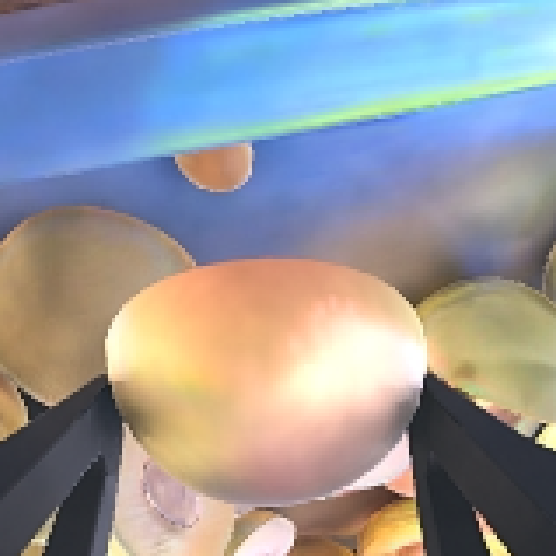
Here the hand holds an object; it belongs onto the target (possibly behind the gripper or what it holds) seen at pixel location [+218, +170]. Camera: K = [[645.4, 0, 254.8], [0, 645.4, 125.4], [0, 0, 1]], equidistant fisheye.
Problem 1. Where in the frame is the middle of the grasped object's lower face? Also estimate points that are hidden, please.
(267, 359)
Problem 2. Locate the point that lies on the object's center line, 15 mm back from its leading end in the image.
(269, 435)
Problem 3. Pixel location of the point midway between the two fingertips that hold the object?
(265, 405)
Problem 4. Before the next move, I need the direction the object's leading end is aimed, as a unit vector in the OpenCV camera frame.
[0.00, -0.60, 0.80]
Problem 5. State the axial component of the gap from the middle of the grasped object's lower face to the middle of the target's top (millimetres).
52.3
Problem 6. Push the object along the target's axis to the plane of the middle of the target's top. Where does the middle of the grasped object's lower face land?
(210, 188)
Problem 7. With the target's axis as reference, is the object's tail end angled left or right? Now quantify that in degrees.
15° left
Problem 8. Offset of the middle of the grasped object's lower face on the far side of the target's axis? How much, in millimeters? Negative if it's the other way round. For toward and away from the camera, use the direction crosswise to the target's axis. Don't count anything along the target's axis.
4.1
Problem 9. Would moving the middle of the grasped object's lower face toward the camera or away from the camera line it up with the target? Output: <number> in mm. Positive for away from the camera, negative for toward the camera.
-4.1
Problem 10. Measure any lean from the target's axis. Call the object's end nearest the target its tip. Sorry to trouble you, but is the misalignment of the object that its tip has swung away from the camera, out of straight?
No
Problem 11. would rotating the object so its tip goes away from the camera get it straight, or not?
yes
